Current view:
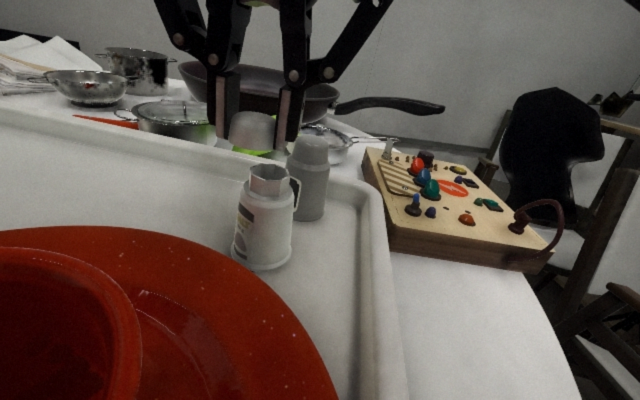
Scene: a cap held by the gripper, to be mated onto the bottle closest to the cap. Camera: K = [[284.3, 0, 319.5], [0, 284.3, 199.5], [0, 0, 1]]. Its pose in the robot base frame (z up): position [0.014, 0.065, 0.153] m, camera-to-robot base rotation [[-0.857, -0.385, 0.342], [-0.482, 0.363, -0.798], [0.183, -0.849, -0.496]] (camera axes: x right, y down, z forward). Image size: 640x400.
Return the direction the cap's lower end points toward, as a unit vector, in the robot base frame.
[-0.01, 0.02, -1.00]
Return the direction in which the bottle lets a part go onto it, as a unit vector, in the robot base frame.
[0.00, 0.00, -1.00]
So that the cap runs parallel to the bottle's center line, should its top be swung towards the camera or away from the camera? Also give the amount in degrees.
1° towards
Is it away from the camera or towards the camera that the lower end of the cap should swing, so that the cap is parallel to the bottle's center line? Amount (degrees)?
1° away
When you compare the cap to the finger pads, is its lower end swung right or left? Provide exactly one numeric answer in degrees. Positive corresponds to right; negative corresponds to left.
0
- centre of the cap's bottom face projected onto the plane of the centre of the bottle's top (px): [252, 161]
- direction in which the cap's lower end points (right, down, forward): [-0.19, 0.86, 0.48]
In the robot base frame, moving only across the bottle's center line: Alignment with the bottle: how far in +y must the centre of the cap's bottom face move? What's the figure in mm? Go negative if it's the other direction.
3
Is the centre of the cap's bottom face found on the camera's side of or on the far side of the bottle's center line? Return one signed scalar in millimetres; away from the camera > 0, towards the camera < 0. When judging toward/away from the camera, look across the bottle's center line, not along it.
13
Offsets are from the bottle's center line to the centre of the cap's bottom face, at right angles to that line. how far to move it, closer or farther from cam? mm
closer, 13 mm
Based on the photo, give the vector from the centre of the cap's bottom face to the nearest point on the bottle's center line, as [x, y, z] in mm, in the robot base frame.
[-17.0, 2.9, 0.0]
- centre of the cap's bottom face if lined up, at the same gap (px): [272, 151]
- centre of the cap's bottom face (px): [254, 141]
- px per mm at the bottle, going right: 1.6
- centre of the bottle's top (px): [270, 171]
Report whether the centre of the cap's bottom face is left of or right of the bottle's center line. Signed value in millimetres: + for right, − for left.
-12
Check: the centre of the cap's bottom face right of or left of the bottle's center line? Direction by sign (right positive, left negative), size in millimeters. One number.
-12
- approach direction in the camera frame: [-0.18, 0.85, 0.50]
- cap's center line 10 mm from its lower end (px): [255, 126]
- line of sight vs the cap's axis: 71°
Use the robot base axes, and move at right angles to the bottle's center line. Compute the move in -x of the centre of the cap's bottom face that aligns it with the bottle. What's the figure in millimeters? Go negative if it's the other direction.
17
